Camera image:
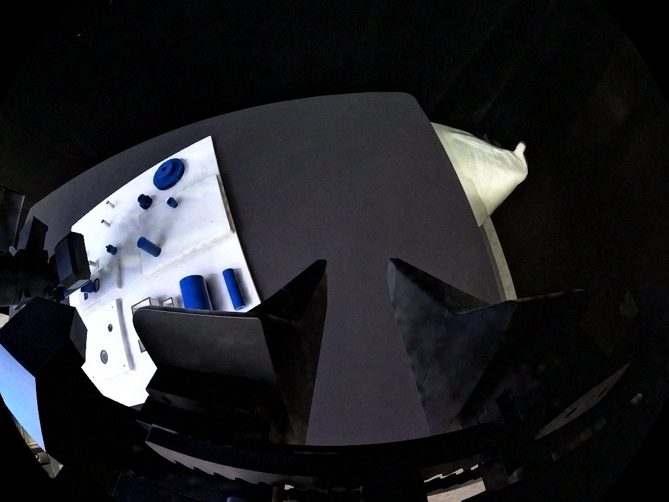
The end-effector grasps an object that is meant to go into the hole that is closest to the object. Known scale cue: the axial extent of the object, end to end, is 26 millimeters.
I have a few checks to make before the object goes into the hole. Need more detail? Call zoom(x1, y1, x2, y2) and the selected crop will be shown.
zoom(30, 230, 130, 330)
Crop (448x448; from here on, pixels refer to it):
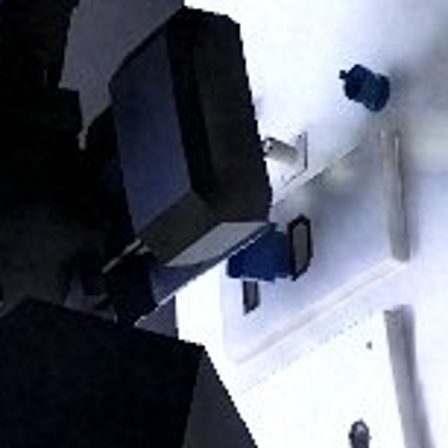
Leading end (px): [285, 256]
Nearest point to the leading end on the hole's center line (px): [291, 242]
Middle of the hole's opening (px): [299, 245]
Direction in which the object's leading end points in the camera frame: [-0.06, 0.24, 0.97]
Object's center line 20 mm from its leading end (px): [247, 248]
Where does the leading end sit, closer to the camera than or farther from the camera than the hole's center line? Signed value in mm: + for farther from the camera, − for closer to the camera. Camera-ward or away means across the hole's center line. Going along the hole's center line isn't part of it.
+2
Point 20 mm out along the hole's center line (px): [262, 231]
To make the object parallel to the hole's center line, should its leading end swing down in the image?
Yes
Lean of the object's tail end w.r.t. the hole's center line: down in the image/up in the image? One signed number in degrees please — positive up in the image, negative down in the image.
-6
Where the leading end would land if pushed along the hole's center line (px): [293, 259]
